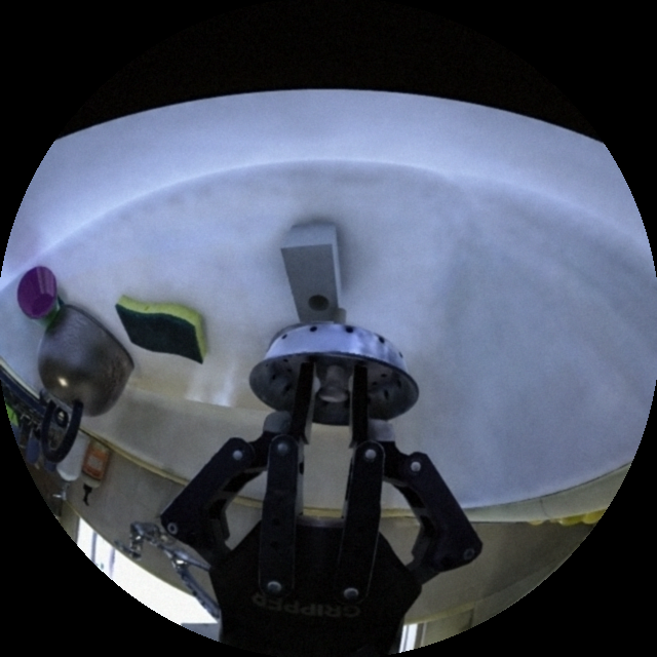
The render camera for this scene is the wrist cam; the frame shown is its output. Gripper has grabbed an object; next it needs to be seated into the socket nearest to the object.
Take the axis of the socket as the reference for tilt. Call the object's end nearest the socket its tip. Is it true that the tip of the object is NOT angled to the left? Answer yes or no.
yes

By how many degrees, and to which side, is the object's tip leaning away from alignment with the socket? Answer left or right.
2 degrees, right

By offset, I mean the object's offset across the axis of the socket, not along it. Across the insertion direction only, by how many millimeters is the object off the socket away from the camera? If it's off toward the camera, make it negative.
+3.1 mm

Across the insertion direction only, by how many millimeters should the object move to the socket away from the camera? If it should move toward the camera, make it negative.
-3.1 mm

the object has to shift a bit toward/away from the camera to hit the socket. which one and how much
toward, 3.1 mm

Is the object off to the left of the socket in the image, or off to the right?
It's off to the right.
